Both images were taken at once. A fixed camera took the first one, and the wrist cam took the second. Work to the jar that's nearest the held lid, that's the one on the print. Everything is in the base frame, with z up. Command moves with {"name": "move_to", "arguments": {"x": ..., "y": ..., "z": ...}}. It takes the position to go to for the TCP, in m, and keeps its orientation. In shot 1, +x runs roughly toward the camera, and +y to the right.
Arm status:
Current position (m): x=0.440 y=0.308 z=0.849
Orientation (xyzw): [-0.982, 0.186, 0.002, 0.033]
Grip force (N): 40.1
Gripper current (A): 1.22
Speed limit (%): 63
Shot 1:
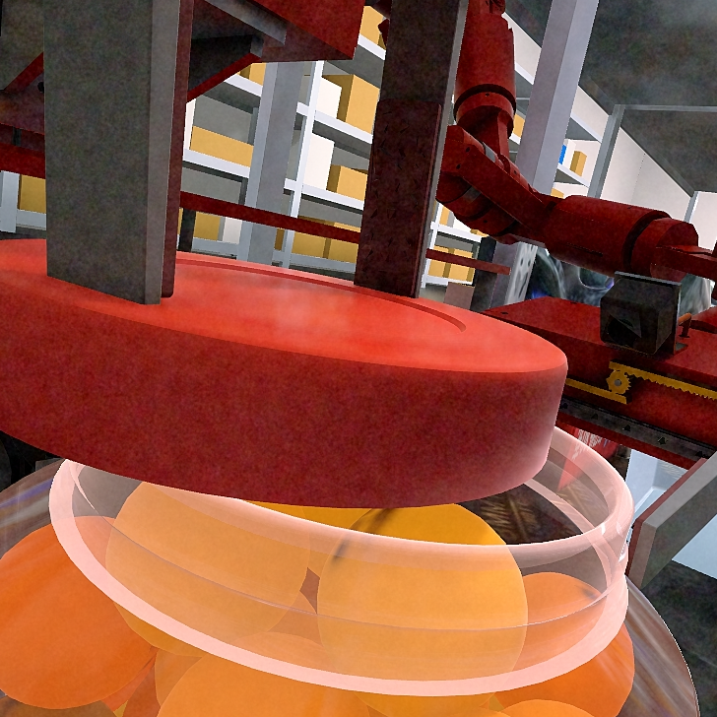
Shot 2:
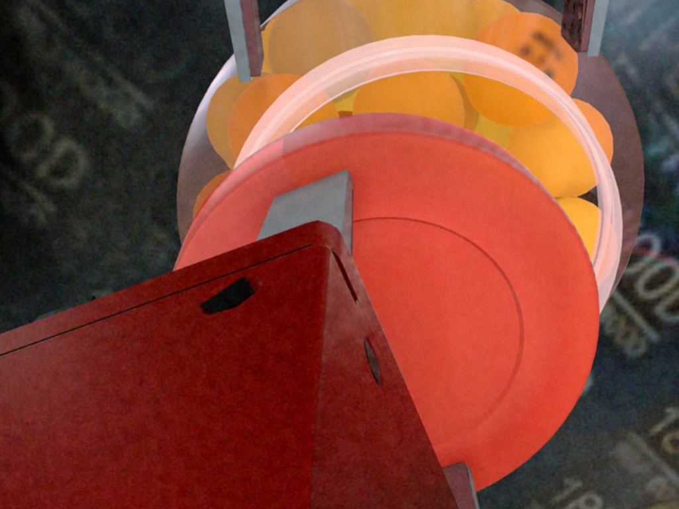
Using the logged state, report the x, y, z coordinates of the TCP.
x=0.440 y=0.308 z=0.849
